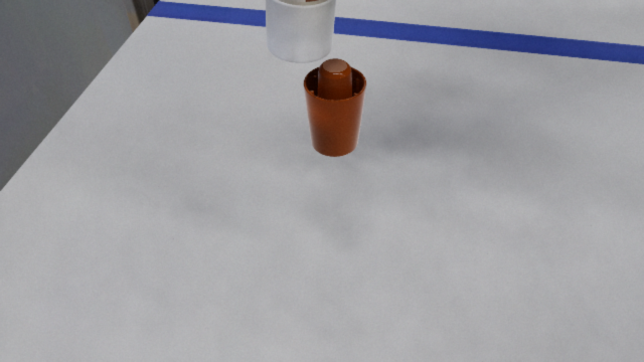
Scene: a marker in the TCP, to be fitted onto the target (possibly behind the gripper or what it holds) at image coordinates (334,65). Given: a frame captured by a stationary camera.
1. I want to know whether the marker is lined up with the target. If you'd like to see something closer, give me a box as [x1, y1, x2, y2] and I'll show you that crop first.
[240, 0, 390, 150]
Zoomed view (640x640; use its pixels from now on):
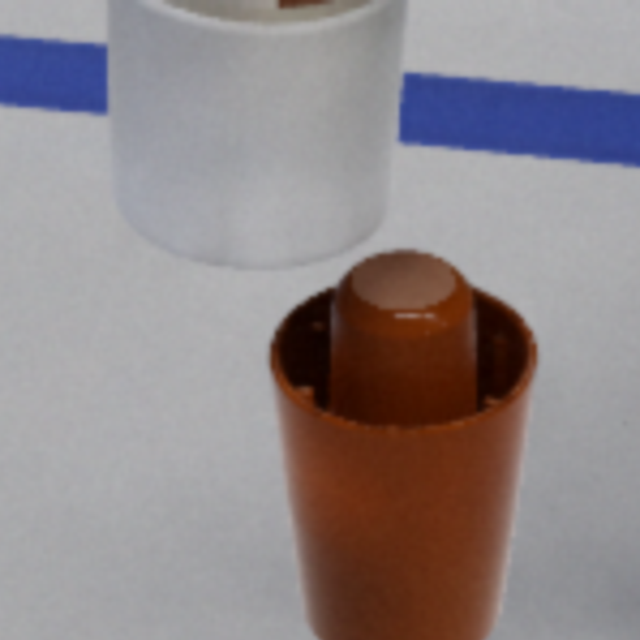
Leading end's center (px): x=251, y=191
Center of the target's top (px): x=403, y=280
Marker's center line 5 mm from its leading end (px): x=253, y=121
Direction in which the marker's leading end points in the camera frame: [-0.06, 0.68, 0.73]
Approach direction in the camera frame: [0.01, 0.68, 0.73]
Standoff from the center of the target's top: 5.7 mm
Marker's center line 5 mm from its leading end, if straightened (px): x=248, y=121
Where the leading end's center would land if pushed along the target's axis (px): x=255, y=267
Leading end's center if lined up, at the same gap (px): x=403, y=204
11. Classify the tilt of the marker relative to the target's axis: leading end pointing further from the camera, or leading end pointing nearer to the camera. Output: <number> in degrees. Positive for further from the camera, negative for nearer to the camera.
0
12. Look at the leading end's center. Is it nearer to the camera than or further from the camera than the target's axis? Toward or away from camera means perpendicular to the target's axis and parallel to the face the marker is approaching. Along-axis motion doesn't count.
Further
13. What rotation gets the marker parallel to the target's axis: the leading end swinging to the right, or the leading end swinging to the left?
Right
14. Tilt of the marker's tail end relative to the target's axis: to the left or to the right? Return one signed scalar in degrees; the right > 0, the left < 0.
4
